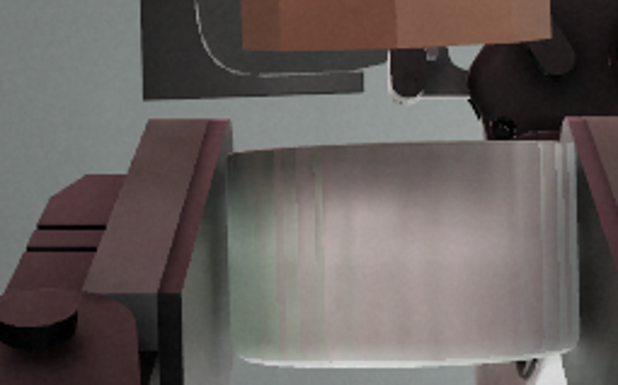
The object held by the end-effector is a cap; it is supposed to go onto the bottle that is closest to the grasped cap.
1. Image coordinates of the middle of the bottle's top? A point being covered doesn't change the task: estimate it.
(397, 44)
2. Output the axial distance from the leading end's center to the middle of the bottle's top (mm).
9 mm
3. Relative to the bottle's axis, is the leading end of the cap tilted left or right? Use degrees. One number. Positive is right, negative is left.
0
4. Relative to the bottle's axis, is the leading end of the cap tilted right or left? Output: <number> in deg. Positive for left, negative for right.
0
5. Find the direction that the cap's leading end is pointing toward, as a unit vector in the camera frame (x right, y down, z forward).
[-0.03, -0.98, 0.19]
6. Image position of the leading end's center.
(401, 149)
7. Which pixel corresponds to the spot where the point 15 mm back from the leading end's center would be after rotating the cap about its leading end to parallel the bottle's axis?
(407, 334)
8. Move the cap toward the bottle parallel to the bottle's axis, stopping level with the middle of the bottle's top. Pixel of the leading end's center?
(398, 40)
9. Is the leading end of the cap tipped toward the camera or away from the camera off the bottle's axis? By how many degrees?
Away, 7 degrees
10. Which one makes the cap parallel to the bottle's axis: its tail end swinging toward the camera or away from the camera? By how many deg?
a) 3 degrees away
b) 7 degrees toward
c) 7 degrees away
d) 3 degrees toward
c
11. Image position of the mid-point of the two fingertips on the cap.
(397, 256)
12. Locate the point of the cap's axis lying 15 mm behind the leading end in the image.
(406, 337)
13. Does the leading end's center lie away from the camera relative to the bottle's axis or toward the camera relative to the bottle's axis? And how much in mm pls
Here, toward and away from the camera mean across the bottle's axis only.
Unclear from this view: probably between 6 mm away and 32 mm away. A closer look or another angle would help.
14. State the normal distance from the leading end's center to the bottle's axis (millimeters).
10 mm
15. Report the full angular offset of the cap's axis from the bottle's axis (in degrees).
7 degrees
